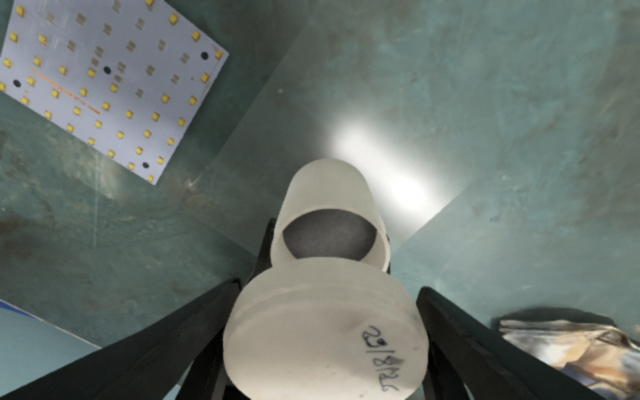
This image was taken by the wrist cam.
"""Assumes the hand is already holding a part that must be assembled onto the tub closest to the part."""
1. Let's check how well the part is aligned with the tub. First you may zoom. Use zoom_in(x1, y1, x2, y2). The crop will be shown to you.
zoom_in(170, 130, 440, 400)
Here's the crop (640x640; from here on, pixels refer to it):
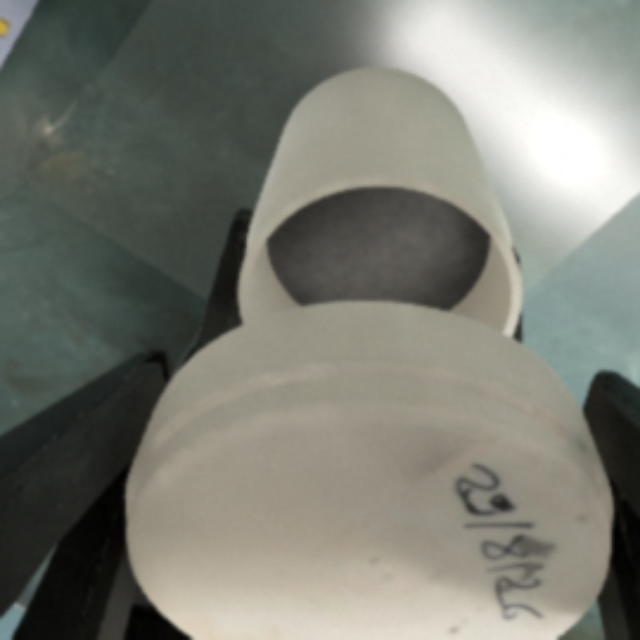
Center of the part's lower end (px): [367, 462]
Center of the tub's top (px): [379, 304]
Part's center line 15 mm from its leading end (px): [366, 569]
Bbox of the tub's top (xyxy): [238, 177, 522, 409]
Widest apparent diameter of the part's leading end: 435 px
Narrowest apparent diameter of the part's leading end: 285 px
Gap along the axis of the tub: 31.9 mm
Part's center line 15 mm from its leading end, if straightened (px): [367, 563]
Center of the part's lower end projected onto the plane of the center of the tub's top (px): [367, 323]

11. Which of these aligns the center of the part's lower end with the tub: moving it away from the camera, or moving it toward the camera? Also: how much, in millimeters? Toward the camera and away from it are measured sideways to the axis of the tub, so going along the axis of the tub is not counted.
Toward, 4.4 mm

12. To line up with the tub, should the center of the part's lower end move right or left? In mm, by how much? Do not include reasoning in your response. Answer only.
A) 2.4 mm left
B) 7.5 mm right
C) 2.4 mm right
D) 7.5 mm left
C

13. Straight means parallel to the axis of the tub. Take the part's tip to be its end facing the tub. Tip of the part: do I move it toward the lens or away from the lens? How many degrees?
Away from the lens, 5°

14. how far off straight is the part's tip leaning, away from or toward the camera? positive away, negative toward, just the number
-5°
